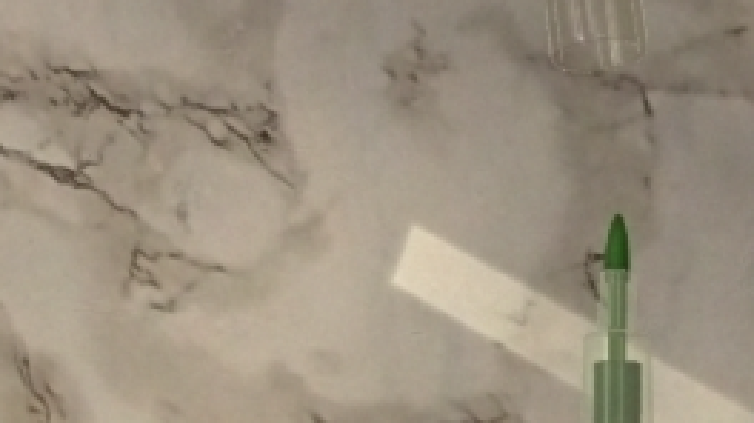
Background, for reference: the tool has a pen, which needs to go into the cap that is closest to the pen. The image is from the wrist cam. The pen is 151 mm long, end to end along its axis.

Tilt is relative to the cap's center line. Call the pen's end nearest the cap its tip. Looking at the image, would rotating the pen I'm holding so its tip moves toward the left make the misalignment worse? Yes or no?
No
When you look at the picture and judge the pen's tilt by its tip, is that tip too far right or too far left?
The tip is too far right.
